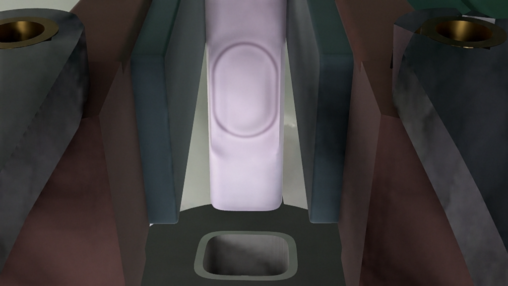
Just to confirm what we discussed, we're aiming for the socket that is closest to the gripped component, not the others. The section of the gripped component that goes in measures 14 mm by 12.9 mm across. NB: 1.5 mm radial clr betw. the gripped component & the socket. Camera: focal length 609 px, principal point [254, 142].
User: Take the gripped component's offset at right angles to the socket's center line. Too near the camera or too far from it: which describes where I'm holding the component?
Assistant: Too far from it.

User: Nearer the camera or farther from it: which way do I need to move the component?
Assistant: Nearer the camera.

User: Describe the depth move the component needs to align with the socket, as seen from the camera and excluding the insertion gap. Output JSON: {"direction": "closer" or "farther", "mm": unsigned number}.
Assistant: {"direction": "closer", "mm": 3.8}

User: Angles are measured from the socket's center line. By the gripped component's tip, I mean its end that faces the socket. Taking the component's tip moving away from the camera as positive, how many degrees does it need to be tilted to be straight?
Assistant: -2°
